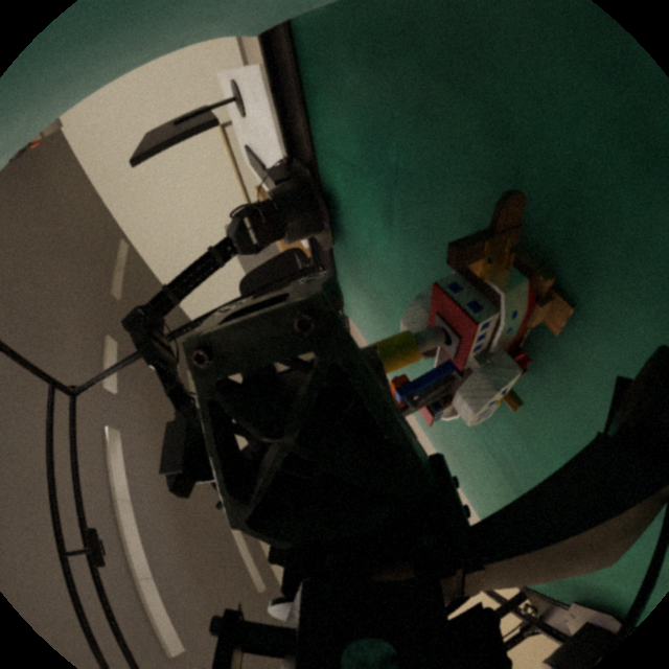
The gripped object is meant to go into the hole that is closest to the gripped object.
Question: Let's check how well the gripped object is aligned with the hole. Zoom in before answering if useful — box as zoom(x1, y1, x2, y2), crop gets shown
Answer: zoom(340, 270, 460, 390)
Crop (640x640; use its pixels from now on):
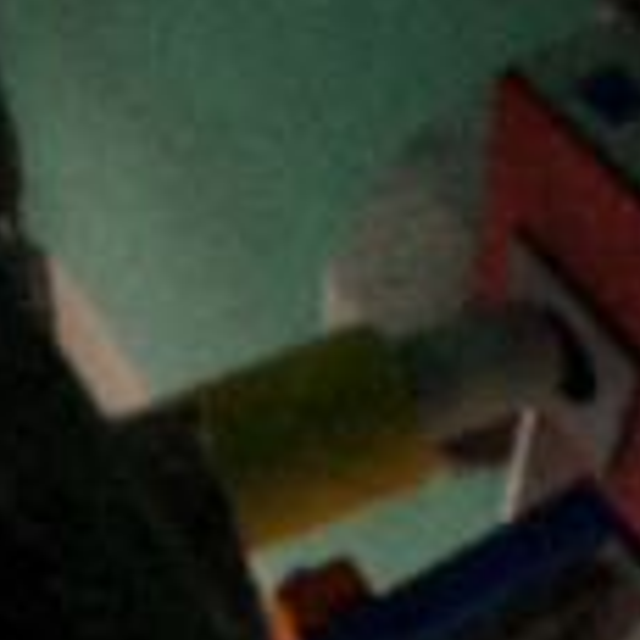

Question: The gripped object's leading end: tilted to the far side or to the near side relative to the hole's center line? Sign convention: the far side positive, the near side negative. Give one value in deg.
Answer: -8.1

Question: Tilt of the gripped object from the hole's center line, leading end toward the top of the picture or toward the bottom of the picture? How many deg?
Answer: 5.9° down

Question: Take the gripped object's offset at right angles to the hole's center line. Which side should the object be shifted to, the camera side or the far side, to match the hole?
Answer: The far side, 10 mm.

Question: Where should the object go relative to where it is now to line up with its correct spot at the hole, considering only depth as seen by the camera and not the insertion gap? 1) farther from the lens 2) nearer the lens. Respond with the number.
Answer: 1
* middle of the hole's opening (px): (561, 355)
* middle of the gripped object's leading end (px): (541, 340)
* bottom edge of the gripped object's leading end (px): (561, 387)
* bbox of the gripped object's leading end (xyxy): [518, 293, 565, 387]
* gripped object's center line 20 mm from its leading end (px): (401, 398)
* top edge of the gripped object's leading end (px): (522, 294)
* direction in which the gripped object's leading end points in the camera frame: [0.93, -0.36, -0.02]
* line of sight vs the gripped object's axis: 71.4°
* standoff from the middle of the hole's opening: 7 mm
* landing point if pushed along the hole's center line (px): (581, 318)
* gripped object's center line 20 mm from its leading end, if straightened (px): (414, 410)
